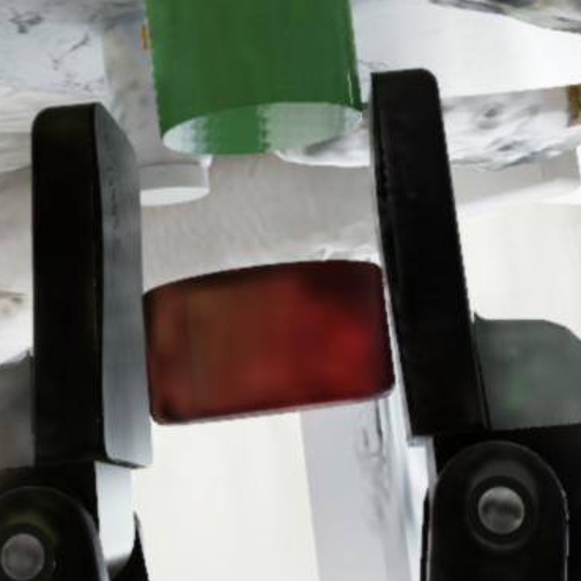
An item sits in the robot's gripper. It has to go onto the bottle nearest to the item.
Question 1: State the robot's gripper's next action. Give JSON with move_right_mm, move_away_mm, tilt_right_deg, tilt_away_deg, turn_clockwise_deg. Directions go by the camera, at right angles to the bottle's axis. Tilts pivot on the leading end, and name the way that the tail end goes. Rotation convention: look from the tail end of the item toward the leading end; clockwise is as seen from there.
{"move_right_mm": 1.9, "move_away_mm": 0.7, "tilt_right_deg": 0, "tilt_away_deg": 2, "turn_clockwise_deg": 0}
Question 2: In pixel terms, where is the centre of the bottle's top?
(263, 130)
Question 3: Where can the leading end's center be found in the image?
(261, 283)
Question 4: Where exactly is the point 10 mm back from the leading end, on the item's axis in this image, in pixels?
(273, 382)
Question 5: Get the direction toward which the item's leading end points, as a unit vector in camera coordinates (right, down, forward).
[-0.12, -0.97, 0.21]
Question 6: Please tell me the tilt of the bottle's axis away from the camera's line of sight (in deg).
76°
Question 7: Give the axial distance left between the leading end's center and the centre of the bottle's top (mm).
15.9 mm
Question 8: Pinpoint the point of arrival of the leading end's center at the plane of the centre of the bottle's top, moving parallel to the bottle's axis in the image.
(244, 131)
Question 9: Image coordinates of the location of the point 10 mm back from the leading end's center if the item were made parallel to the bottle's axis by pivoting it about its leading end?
(273, 382)
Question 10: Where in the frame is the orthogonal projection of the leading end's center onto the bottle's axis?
(280, 281)
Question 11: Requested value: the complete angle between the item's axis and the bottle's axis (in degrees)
2°
